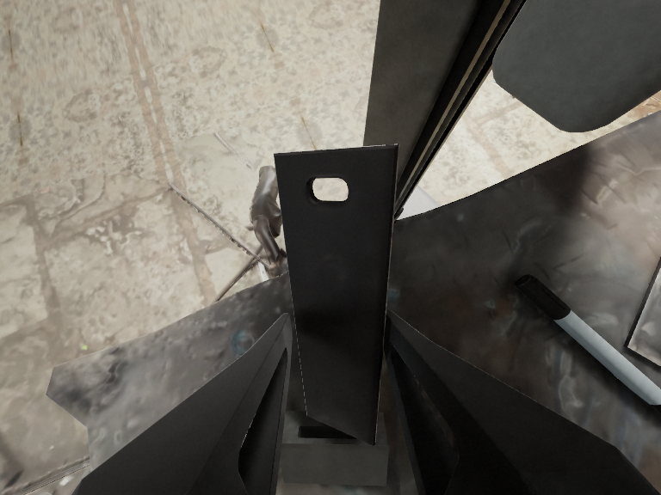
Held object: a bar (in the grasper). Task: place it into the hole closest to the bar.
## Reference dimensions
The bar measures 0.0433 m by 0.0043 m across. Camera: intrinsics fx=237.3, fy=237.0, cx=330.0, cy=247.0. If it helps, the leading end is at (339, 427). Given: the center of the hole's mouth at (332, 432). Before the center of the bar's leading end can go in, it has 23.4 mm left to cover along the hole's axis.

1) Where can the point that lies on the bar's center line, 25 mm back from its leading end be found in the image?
(338, 401)

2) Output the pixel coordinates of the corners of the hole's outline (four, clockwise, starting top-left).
(299, 425), (365, 427), (367, 439), (297, 437)

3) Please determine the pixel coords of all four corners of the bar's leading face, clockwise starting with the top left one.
(309, 409), (376, 439), (374, 447), (306, 416)

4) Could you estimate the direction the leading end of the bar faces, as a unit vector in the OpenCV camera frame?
[0.03, 0.90, 0.44]

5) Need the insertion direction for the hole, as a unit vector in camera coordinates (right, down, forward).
[0.04, 0.94, 0.35]

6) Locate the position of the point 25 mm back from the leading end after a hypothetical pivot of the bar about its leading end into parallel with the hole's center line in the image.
(338, 397)

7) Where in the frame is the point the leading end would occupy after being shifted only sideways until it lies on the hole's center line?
(330, 408)

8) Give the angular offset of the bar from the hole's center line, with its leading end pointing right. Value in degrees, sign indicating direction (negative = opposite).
0

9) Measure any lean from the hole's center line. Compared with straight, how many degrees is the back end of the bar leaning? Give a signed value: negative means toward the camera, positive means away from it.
-6°

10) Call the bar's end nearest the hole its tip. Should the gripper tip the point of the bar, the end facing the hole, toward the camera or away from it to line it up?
Toward the camera

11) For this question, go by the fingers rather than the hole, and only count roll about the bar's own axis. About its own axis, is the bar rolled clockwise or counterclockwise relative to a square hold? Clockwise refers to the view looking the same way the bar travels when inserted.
clockwise

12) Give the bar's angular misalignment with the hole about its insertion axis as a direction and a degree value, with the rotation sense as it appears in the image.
clockwise 21 deg

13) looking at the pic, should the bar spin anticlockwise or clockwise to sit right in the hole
anticlockwise

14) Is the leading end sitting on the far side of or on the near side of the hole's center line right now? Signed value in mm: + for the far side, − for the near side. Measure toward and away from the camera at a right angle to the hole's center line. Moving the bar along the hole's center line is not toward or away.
-12

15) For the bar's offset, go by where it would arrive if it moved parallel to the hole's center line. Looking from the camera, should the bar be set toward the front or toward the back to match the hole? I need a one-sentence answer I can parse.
It should be set toward the back.
